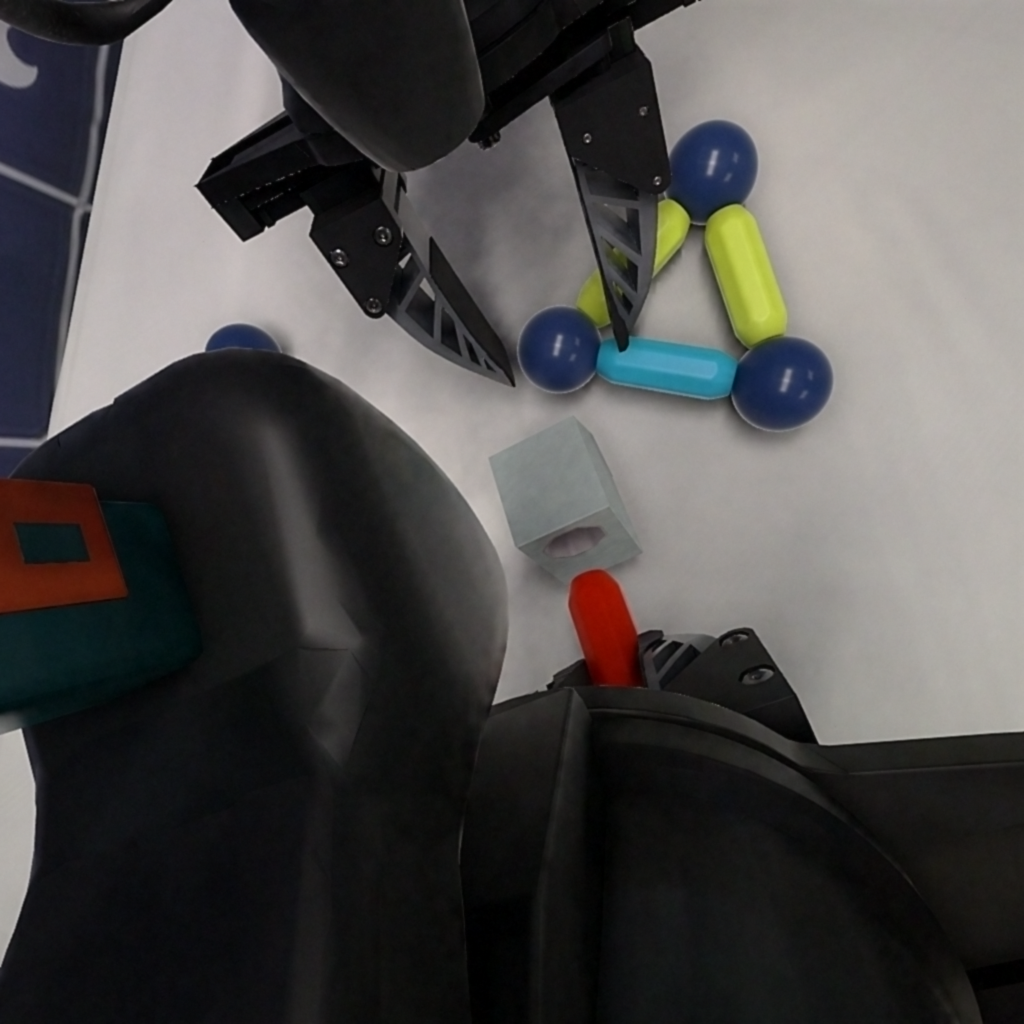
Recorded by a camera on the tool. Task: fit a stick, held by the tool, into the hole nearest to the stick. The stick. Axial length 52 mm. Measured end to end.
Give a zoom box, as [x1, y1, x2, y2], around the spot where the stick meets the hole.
[460, 480, 680, 700]
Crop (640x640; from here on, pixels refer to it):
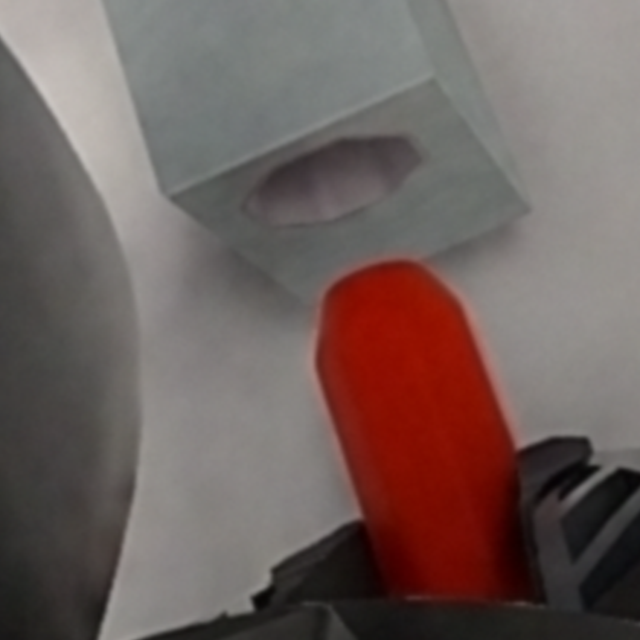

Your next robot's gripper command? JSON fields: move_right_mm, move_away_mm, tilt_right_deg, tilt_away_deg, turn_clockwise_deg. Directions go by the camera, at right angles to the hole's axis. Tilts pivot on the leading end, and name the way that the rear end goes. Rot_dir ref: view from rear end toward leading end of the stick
{"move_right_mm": -0.2, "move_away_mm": -0.5, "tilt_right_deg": 0, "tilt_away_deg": 3, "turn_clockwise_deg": 0}

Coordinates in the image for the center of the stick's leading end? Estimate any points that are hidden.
(373, 285)

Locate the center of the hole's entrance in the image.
(335, 182)

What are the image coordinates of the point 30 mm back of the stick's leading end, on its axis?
(461, 534)

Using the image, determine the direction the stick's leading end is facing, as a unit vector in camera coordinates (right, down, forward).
[-0.24, -0.83, 0.51]

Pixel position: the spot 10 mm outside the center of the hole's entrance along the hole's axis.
(362, 257)

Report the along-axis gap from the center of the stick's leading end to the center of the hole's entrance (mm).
13.5 mm

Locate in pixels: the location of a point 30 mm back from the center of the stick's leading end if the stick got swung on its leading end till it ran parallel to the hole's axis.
(464, 536)

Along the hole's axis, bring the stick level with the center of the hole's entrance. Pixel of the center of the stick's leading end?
(337, 183)

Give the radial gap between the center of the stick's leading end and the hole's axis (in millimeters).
0.6 mm
